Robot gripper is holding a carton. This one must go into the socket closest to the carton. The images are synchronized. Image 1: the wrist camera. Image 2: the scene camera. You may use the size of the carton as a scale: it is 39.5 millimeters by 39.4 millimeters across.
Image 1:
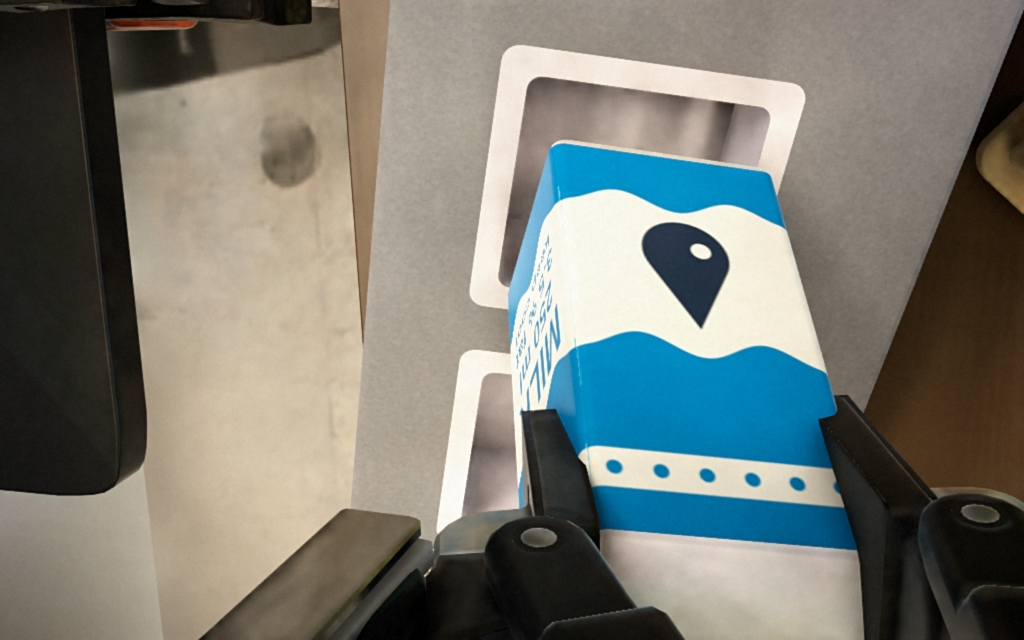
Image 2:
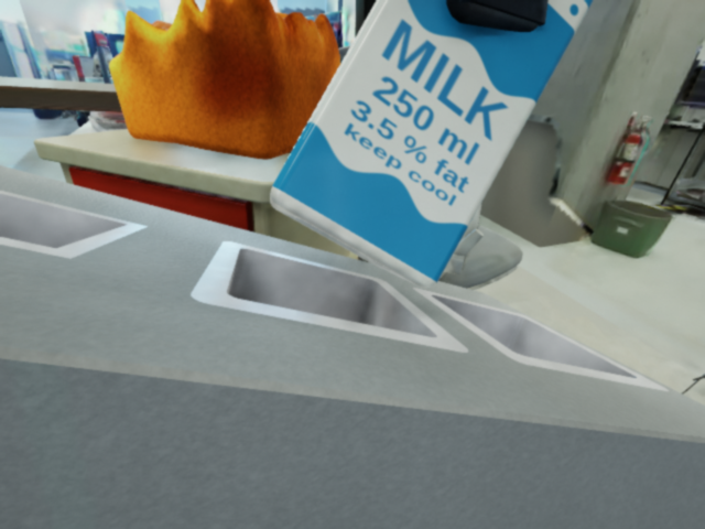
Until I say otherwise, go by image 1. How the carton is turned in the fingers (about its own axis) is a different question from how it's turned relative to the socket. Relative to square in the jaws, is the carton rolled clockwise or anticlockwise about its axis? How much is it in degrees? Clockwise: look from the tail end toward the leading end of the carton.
clockwise, 12°

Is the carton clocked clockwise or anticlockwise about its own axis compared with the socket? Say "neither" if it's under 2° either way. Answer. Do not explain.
clockwise

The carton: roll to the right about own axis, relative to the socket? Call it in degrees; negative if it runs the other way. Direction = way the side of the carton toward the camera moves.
3

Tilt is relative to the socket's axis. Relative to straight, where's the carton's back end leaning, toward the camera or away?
It's leaning away from the camera.

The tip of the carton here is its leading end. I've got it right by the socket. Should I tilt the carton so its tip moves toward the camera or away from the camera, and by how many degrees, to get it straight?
Tip away from the camera, 15°

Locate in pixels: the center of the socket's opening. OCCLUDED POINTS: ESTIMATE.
x=628, y=202

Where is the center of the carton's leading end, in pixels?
x=631, y=230

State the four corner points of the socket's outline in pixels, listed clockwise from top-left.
x=528, y=74, x=775, y=108, x=716, y=314, x=496, y=286

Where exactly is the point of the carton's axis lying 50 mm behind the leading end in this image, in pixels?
x=666, y=458

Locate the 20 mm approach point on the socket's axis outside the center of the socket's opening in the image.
x=636, y=255

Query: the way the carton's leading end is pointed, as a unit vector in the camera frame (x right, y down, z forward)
[-0.04, -0.75, 0.66]

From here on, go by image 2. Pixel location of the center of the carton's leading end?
x=336, y=243

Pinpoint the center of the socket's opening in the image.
x=324, y=285

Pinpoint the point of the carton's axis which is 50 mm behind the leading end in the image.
x=434, y=69

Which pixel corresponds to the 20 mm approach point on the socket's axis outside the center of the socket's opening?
x=347, y=210

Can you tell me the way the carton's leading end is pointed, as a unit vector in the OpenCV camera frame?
[-0.49, 0.87, 0.00]

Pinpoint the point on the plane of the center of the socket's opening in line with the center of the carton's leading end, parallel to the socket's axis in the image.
x=324, y=285

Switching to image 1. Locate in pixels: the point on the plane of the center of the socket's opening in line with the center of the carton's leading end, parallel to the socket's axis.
x=627, y=200
